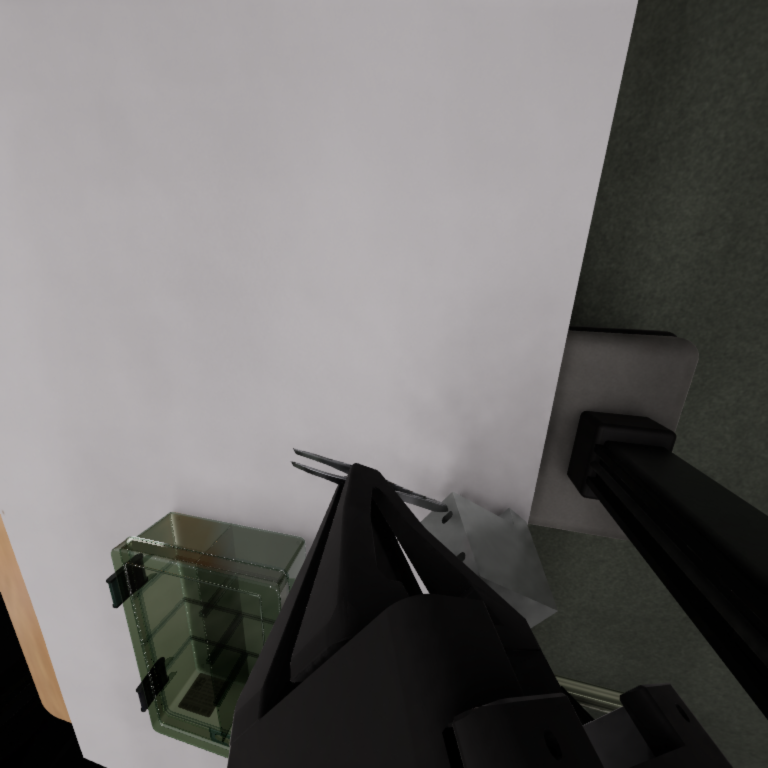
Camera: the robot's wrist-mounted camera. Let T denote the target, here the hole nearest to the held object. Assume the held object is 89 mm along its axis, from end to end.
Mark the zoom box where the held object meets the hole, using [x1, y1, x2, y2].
[380, 470, 480, 570]
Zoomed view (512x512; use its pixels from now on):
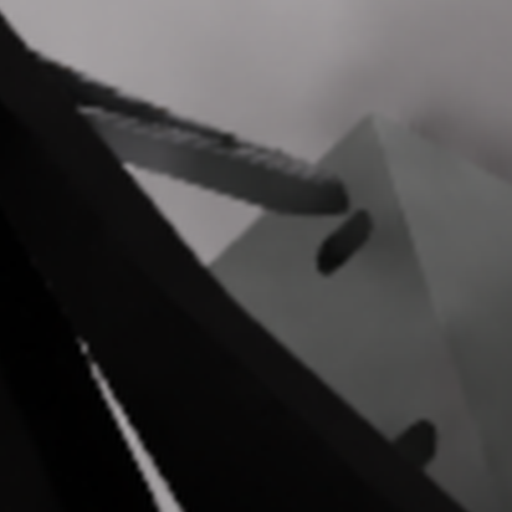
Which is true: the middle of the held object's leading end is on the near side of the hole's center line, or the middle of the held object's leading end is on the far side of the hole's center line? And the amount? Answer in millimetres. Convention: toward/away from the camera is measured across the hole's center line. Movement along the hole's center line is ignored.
1 mm to the far side
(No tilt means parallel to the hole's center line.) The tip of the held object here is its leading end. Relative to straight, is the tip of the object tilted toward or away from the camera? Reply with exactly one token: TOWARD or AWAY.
AWAY
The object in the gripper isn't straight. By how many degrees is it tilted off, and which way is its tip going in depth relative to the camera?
6.8°, tip away from the camera
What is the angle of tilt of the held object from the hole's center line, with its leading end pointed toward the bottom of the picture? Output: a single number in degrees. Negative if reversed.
-6.0
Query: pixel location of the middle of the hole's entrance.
(343, 242)
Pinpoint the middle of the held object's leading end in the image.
(344, 204)
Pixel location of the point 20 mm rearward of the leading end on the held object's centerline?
(198, 155)
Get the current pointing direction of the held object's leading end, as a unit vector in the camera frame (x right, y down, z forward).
[0.80, 0.42, 0.42]
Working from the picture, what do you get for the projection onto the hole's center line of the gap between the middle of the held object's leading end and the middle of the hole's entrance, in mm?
1
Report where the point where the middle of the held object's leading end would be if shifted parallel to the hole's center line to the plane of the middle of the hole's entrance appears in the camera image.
(351, 208)
